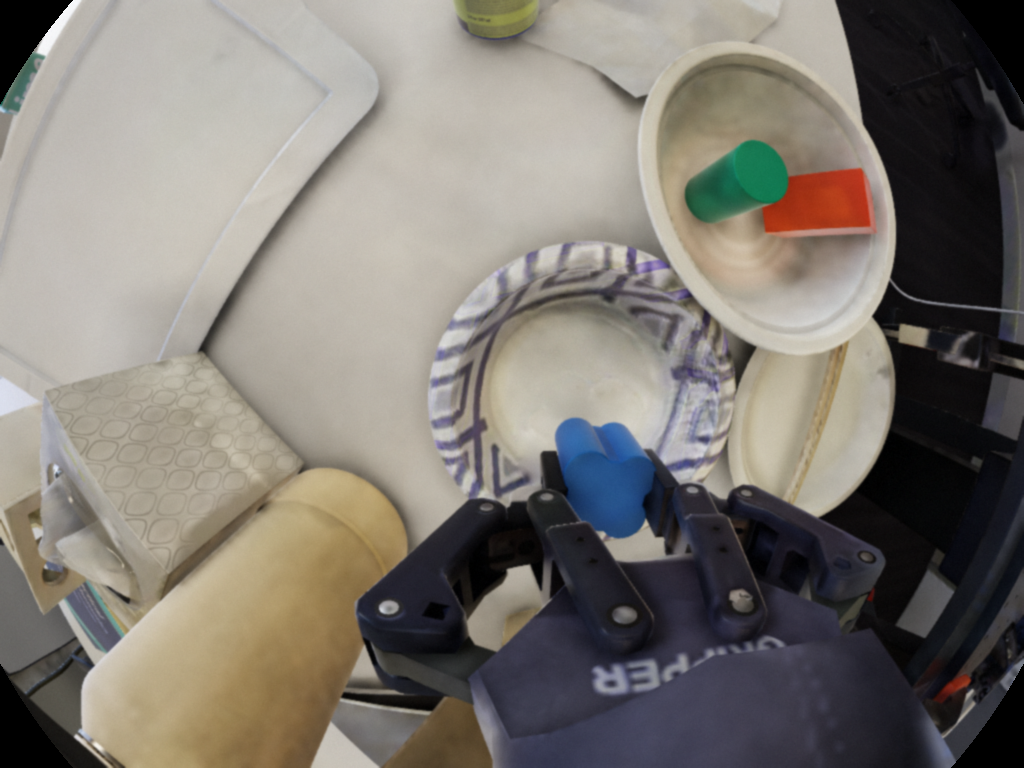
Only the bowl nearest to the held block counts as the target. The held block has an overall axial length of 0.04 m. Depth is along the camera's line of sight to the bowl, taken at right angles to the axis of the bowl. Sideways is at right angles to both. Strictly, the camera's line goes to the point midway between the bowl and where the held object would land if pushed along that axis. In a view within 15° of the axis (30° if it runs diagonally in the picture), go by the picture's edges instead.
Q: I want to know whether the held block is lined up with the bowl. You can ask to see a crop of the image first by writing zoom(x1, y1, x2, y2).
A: zoom(300, 110, 790, 600)
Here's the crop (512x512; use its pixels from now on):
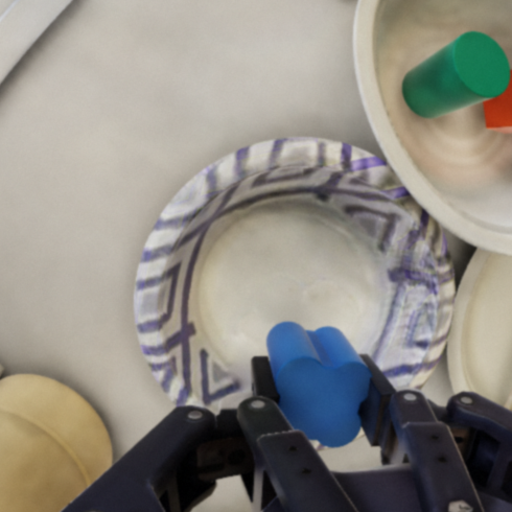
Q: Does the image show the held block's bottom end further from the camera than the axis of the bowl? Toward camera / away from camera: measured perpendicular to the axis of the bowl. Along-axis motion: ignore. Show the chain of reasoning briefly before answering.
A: Leading end at [303, 362], bowl at [305, 315]
Gap along the axis ≈ 1.9 mm
Pushed straight in, it lands at [302, 360]
Its miss has a component of 40.1 px further from the camera
Scale that way ≈ 2.11 px/mm
Offset = 40.1 / 2.11 = 19.0 mm
=> yes
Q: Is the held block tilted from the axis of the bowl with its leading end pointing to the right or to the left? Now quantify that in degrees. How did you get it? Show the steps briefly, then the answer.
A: Leading end at [303, 362]
30 mm back along its center line: [315, 392]
If it were straight, that would be at [314, 392]
The difference has a component of 1.1 px to the right
At about 2.65 px/mm, that's 1.1 / 2.65 = 0.4 mm
Its tail end leans asin(0.4 / 30) = 1° that way, so its leading end points to the left
=> 1° left
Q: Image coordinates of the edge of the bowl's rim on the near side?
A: [242, 179]
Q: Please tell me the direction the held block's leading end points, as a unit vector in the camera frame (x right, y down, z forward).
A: [0.02, -0.22, 0.98]
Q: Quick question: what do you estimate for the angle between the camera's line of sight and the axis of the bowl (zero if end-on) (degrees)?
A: 19
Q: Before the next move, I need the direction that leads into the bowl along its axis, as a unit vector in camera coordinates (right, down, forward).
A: [0.04, -0.21, 0.98]
